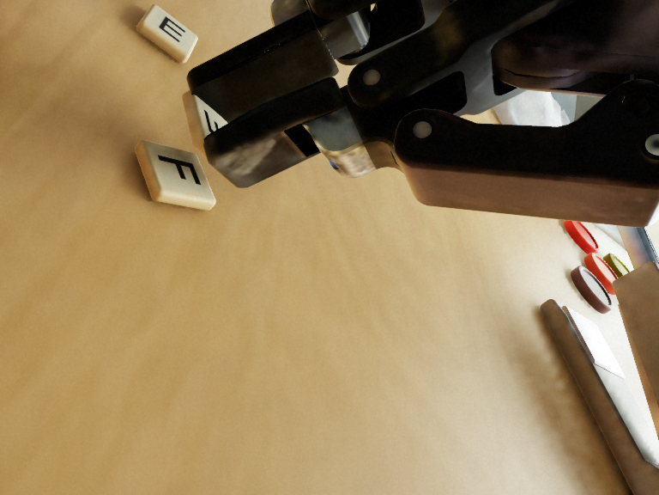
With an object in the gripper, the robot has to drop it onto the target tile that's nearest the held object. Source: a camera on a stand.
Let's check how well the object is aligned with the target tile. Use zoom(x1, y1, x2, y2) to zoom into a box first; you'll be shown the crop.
zoom(110, 70, 270, 230)
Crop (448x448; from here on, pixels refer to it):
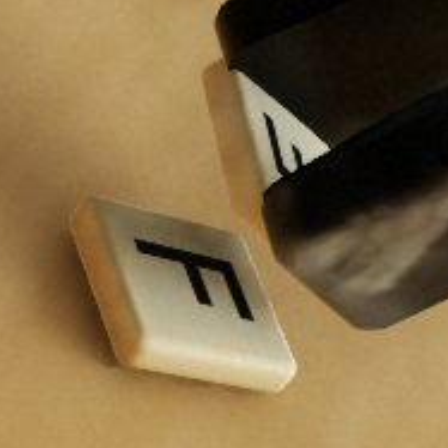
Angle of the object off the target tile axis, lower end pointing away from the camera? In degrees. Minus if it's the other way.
-9
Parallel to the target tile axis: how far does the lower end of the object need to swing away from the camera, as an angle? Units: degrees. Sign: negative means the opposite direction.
9
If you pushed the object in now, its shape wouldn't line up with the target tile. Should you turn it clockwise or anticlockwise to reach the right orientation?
Turn it anticlockwise.
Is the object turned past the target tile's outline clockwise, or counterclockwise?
clockwise
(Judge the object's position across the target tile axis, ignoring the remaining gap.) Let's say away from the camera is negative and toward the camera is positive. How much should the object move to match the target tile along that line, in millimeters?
+10.0 mm
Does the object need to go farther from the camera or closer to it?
Closer to the camera, by 10.0 mm.
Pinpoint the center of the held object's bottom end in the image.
(266, 188)
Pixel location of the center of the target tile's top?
(195, 281)
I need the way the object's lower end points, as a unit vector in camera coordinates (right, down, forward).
[-0.88, 0.42, 0.24]
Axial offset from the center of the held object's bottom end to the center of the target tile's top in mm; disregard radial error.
7.1 mm
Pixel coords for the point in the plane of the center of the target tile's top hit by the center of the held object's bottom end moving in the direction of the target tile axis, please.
(226, 237)
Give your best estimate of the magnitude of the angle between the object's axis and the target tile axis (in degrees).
22°
